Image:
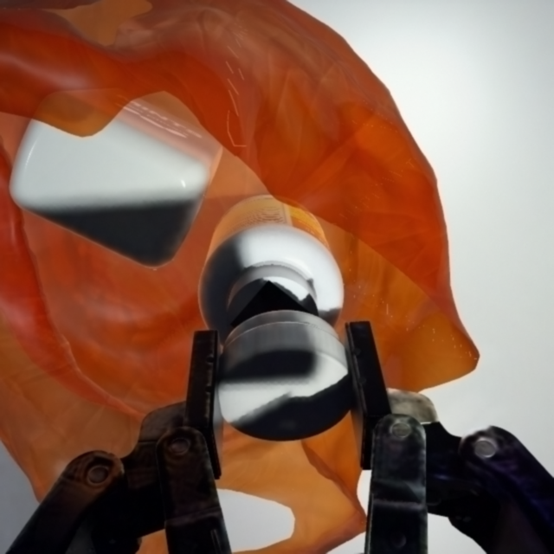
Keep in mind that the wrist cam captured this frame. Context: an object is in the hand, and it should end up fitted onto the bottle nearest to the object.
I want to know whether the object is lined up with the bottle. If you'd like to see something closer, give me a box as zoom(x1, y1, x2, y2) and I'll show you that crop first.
zoom(190, 260, 430, 500)
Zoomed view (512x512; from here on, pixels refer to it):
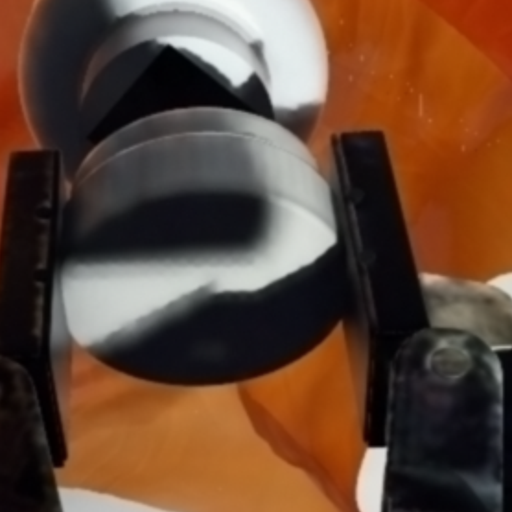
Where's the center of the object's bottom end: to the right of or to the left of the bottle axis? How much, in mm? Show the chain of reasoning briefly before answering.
Leading end at (198, 203), bottle at (176, 129)
Gap along the axis ≈ 28.0 mm
Pushed straight on, it lands at (191, 130)
Its miss has a component of 14.9 px right
Scale that way ≈ 6.18 px/mm
Offset = 14.9 / 6.18 = 2.4 mm
Final answer: 2.4 mm right
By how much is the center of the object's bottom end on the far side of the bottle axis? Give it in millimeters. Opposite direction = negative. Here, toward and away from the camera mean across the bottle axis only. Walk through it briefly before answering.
Leading end at (198, 203), bottle at (176, 129)
Gap along the axis ≈ 28.0 mm
Pushed straight on, it lands at (191, 130)
Its miss has a component of 1.5 px to the far side
Scale that way ≈ 5.75 px/mm
Offset = 1.5 / 5.75 = 0.3 mm
Final answer: 0.3
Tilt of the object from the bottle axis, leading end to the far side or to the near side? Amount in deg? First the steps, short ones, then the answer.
Leading end at (198, 203)
10 mm back along its center line: (202, 256)
If it were straight, that would be at (201, 235)
The difference has a component of 23.8 px to the far side
At about 6.71 px/mm, that's 23.8 / 6.71 = 3.5 mm
Its tail end leans asin(3.5 / 10) = 20° that way, so its leading end points to the near side
Final answer: 20 degrees to the near side
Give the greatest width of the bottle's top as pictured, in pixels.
198
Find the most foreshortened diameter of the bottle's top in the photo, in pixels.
184
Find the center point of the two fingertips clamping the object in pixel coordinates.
(197, 187)
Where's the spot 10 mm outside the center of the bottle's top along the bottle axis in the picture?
(178, 153)
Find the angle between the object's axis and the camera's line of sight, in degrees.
46
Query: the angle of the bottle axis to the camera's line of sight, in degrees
22
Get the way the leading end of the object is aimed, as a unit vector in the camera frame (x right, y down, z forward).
[-0.05, -0.62, 0.78]
